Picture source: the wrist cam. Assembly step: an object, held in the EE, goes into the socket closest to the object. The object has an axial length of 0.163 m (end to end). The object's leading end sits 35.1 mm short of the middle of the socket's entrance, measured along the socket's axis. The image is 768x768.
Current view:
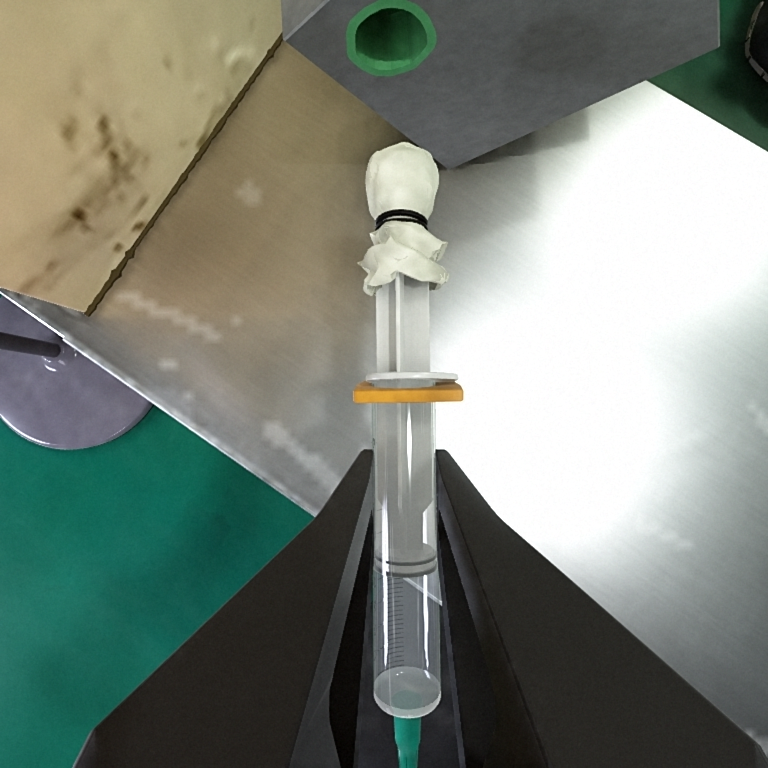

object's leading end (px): (402, 153)
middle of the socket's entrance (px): (390, 41)
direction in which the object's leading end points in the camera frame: [-0.01, -1.00, 0.07]
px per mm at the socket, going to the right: 3.6
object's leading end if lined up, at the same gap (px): (398, 163)
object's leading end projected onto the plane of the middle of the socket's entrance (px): (393, 27)
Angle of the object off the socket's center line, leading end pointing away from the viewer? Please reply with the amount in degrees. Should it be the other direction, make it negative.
+1.0
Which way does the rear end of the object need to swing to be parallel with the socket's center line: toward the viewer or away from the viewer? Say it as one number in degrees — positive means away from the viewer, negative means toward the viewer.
+1.0
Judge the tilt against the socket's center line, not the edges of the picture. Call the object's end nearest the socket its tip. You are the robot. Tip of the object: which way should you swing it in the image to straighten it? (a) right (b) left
b
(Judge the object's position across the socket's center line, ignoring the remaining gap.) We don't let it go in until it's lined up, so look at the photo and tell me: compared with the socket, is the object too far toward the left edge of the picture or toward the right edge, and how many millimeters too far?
Toward the right edge, 1.1 mm
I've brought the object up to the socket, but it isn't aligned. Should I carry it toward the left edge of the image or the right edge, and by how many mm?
The left edge, 1.1 mm
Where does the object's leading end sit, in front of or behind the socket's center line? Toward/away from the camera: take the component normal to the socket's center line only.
in front
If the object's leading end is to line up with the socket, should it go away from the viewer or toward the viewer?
away
